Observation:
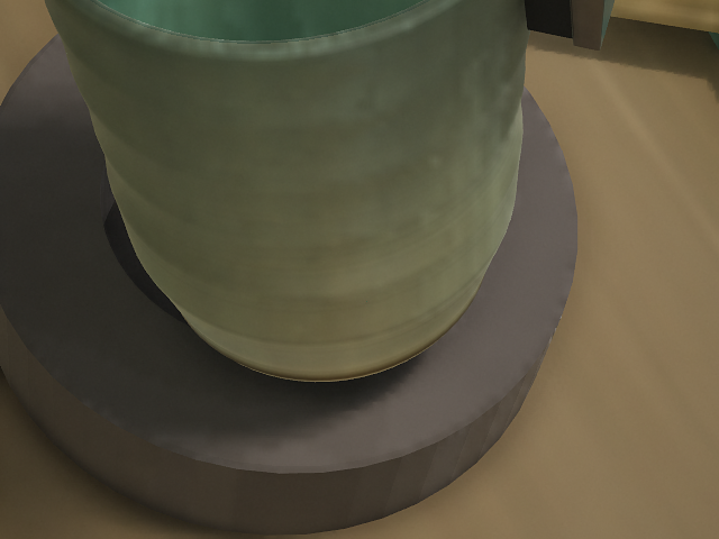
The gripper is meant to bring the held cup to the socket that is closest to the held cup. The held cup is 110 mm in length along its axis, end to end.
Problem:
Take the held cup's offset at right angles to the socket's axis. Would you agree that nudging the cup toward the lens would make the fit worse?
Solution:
Yes
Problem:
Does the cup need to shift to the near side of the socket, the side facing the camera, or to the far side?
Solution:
far
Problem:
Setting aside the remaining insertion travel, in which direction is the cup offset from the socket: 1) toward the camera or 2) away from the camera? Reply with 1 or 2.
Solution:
1
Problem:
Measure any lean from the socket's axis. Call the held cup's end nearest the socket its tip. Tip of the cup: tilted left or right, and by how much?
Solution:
Right by 11°
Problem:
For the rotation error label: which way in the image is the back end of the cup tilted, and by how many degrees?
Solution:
Left, 11°
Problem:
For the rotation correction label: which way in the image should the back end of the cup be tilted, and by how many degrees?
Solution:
Right, 11°
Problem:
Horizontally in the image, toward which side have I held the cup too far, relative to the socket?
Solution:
The right.
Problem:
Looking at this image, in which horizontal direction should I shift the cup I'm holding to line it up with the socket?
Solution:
To the left.
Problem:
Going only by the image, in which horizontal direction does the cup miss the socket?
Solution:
Rightward
